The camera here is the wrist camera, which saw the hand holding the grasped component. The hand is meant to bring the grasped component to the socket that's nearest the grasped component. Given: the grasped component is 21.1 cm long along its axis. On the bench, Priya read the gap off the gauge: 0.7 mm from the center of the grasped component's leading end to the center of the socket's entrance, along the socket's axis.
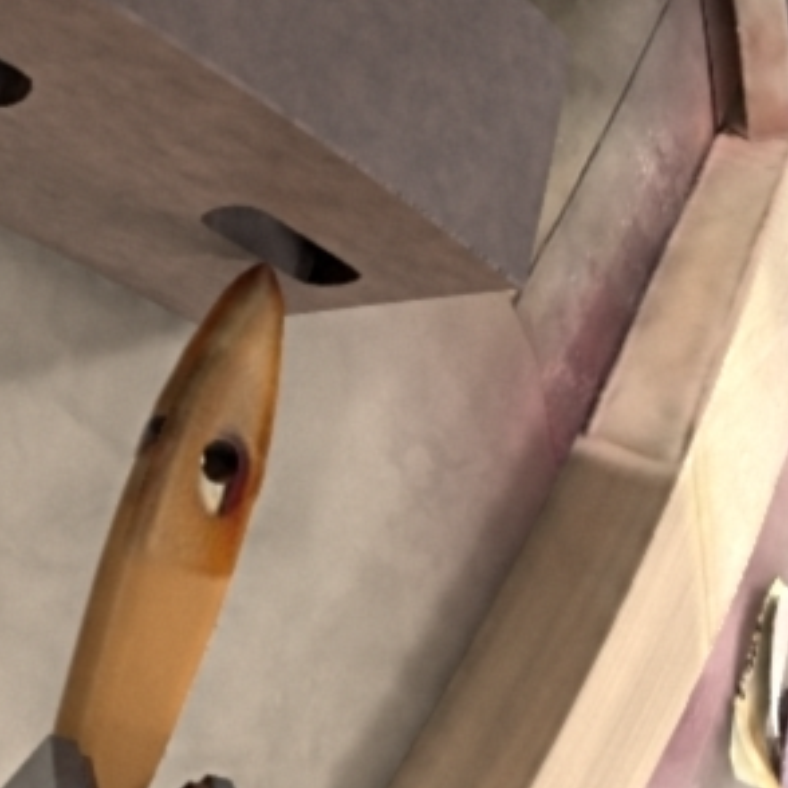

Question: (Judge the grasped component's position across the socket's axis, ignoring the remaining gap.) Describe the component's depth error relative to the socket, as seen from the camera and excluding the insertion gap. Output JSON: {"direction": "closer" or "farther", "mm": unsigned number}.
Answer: {"direction": "farther", "mm": 7}
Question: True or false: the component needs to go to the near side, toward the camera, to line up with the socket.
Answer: True
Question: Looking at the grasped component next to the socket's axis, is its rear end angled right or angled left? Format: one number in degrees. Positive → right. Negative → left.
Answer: 0
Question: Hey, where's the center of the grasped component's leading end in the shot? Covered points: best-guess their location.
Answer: (264, 264)
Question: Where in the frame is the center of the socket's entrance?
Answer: (281, 247)
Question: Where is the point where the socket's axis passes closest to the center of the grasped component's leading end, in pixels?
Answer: (280, 252)
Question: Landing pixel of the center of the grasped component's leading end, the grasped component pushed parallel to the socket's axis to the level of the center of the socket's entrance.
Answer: (266, 260)
